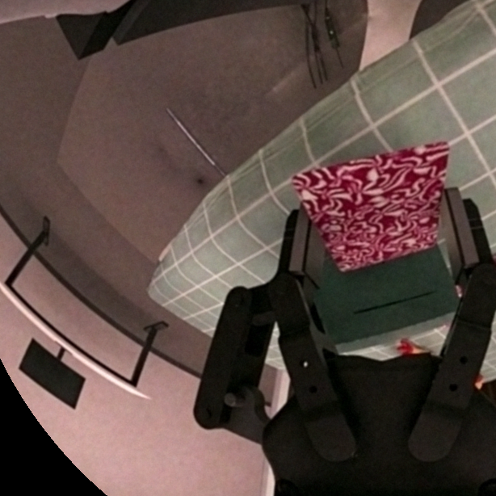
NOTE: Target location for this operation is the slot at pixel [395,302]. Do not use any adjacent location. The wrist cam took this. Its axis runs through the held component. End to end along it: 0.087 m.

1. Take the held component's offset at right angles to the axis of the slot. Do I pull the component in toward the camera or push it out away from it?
Pull it in toward the camera, 16.3 mm.

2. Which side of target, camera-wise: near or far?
Far.

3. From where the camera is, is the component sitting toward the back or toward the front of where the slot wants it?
back
